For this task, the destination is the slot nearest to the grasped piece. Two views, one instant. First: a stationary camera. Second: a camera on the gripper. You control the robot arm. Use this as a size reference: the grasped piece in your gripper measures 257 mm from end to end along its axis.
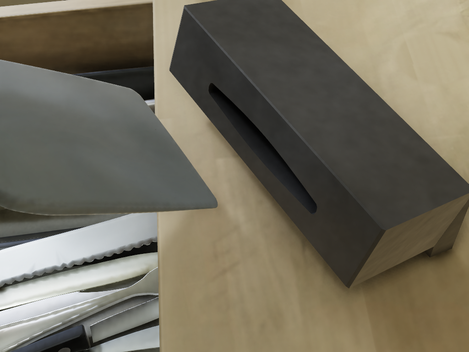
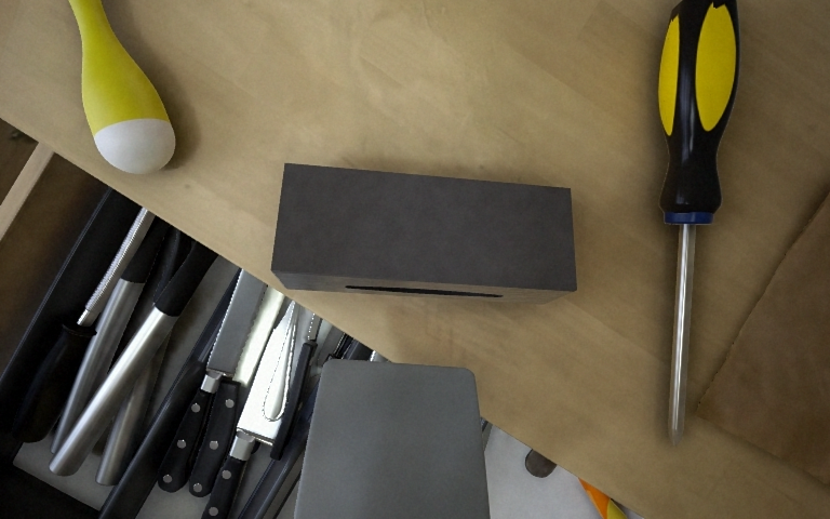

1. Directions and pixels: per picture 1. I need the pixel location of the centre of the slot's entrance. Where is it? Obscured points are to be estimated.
[259, 144]
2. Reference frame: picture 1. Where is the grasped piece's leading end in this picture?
[176, 144]
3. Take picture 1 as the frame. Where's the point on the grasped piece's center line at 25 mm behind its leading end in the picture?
[112, 139]
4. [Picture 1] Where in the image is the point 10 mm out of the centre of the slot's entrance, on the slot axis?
[234, 152]
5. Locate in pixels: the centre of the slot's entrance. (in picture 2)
[425, 291]
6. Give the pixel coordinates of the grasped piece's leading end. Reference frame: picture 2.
[400, 362]
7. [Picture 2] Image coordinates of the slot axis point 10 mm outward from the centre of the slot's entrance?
[424, 317]
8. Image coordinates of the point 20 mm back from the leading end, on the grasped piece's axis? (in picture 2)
[398, 419]
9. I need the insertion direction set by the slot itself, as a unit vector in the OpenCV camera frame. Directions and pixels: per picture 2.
[0.04, -0.96, 0.27]
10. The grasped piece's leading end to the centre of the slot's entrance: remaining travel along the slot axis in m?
0.027 m
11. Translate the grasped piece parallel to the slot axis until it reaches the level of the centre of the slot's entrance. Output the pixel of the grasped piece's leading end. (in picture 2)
[403, 289]
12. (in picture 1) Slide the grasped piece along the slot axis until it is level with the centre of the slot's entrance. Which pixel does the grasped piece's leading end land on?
[245, 125]
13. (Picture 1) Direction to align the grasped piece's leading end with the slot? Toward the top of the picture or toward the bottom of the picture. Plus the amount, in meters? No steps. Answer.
down, 0.007 m
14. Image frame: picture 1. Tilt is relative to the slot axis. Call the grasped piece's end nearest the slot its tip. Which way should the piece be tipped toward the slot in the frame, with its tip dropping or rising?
rising
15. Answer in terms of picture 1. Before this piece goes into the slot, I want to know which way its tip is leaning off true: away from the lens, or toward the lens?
Away from the lens
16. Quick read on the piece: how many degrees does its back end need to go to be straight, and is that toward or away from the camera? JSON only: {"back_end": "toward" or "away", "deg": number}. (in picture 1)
{"back_end": "away", "deg": 18}
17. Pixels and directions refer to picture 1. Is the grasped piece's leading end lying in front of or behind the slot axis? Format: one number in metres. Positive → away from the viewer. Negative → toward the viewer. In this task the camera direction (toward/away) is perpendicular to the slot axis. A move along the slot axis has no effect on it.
0.004
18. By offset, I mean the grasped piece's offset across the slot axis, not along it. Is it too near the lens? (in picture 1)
No
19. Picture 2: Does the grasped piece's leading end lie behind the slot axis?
no
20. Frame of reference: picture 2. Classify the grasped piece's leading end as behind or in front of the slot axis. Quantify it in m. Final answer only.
in front, 0.002 m
